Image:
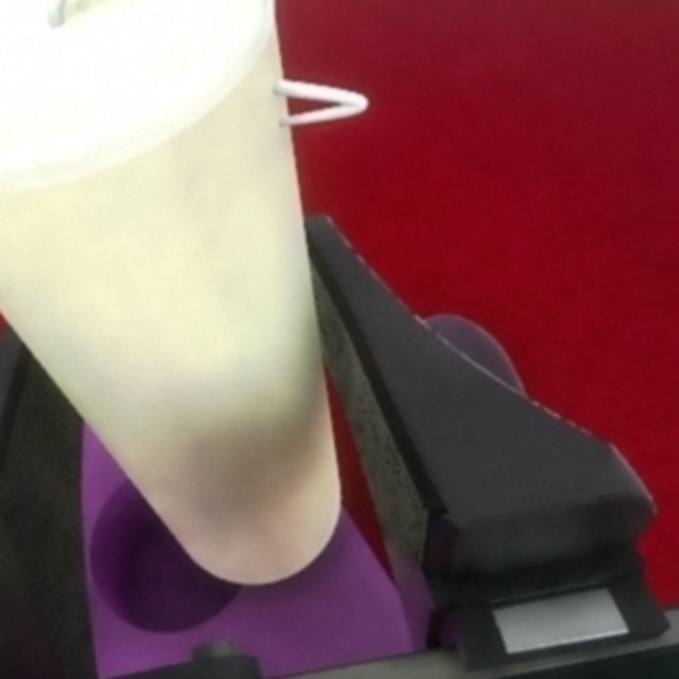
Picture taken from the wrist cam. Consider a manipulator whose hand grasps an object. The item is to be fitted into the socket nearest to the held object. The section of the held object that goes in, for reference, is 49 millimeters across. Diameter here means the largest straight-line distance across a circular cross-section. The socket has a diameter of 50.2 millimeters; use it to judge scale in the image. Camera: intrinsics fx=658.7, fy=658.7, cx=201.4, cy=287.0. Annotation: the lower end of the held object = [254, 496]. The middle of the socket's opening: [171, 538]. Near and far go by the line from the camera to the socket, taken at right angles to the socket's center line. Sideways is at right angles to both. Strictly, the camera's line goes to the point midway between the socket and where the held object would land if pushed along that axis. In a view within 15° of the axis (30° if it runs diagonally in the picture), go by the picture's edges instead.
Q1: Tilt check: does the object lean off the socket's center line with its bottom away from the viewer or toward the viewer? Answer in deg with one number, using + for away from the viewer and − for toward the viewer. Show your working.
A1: Bottom at [254, 496]
50 mm back along its center line: [221, 417]
If it were straight, that would be at [218, 407]
The difference has a component of 10.4 px toward the viewer
At about 3.7 px/mm, that's 10.4 / 3.7 = 2.8 mm
Its top leans asin(2.8 / 50) = 3° that way, so its bottom points away from the viewer
Answer: 3
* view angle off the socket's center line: 26°
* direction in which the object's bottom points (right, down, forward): [0.21, 0.61, 0.77]
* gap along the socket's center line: 4.5 mm
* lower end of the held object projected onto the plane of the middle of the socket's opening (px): [257, 502]
